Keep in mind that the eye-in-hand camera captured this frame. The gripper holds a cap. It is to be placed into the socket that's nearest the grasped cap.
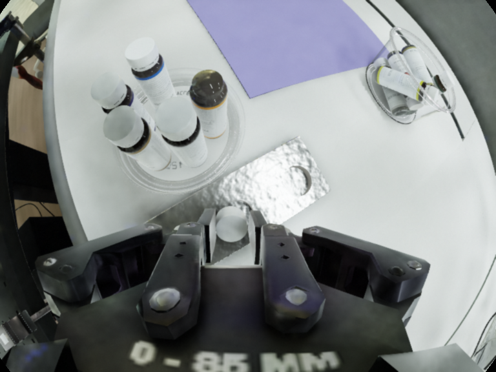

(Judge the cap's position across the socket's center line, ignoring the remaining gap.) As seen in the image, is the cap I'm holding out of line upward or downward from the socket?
downward

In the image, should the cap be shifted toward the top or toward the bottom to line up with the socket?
Toward the top

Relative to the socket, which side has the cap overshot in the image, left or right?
Left

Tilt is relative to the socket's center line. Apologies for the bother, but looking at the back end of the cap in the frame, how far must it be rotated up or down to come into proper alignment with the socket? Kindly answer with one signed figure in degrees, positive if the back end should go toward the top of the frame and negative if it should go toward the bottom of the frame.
+28°
